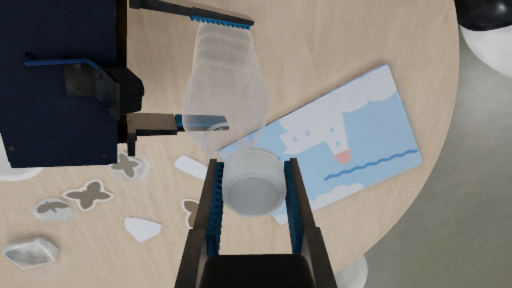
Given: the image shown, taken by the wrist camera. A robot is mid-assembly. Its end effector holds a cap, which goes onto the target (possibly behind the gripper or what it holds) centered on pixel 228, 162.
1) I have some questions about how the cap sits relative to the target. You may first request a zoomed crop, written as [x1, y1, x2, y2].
[180, 100, 320, 240]
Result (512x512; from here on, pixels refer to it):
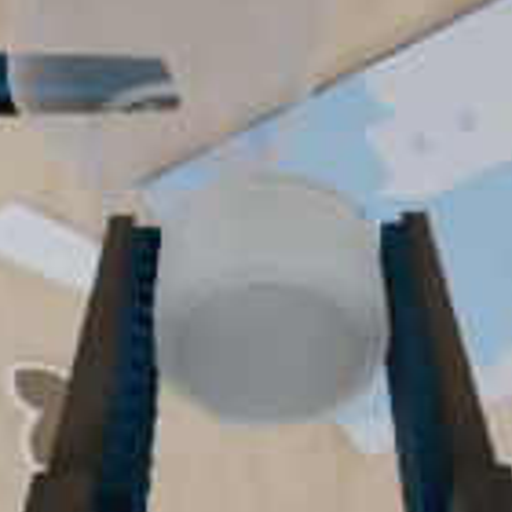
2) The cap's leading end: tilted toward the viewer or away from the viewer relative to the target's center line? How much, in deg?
Away, 2°
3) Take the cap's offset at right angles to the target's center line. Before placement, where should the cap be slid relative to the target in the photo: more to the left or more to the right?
It should be slid more to the left.
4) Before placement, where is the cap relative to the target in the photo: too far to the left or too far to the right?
It's too far to the right.
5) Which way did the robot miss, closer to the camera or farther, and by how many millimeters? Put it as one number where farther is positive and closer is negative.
-3.9 mm
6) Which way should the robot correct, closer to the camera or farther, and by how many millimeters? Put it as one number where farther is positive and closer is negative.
+3.9 mm
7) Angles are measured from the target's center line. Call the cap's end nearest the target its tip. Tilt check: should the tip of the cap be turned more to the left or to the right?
left
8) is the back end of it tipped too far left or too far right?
left
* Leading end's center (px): [268, 252]
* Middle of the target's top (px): [175, 228]
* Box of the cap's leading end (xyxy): [163, 166, 372, 329]
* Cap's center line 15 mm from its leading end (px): [268, 320]
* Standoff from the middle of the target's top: 0.0126 m
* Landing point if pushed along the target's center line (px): [260, 201]
